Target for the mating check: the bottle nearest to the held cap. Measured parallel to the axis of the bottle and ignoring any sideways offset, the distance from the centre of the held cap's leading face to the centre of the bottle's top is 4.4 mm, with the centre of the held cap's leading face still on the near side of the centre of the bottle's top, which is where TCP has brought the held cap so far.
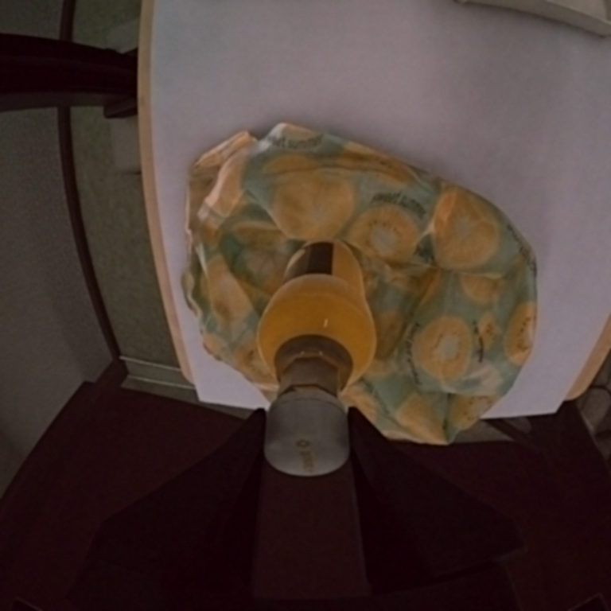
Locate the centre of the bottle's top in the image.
(308, 405)
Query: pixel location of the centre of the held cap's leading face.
(307, 416)
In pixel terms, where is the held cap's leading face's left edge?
(267, 413)
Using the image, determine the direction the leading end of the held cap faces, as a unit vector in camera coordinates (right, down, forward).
[0.01, -0.52, 0.86]
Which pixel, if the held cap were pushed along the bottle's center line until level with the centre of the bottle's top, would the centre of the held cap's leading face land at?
(308, 408)
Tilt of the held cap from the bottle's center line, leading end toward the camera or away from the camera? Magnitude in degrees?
1° toward
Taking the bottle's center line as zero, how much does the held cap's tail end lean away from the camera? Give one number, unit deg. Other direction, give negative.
1
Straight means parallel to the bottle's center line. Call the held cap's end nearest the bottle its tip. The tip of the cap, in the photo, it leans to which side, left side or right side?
left
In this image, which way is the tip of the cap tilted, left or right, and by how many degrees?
Left, 5 degrees
